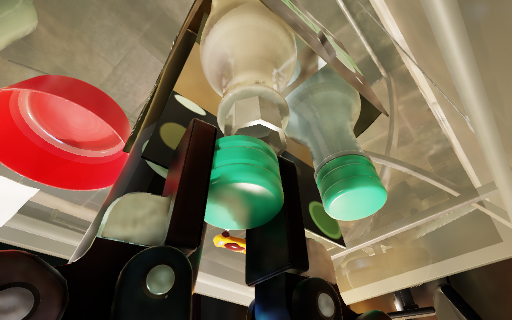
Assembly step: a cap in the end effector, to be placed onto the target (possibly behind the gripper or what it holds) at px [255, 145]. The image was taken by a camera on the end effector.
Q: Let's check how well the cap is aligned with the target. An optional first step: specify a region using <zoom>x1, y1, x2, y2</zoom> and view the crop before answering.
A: <zoom>160, 90, 310, 240</zoom>
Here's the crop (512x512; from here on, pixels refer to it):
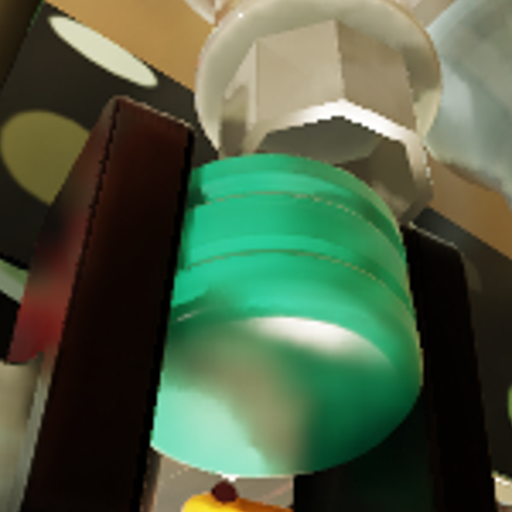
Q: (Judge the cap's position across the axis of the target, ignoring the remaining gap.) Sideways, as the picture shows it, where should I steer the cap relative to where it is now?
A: Further right
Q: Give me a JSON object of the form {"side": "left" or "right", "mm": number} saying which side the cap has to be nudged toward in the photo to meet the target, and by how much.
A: {"side": "right", "mm": 5.9}
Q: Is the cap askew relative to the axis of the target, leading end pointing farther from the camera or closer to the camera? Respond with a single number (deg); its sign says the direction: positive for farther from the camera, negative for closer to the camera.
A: 0.6
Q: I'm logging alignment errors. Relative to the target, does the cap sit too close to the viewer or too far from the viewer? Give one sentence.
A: It sits too far from the viewer.
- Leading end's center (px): (267, 257)
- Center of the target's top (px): (326, 190)
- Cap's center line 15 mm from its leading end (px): (269, 387)
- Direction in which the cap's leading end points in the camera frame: [-0.06, -0.70, 0.72]
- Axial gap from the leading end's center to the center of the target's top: 3.8 mm
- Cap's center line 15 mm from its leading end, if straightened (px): (268, 388)
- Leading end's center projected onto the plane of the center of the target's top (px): (267, 229)
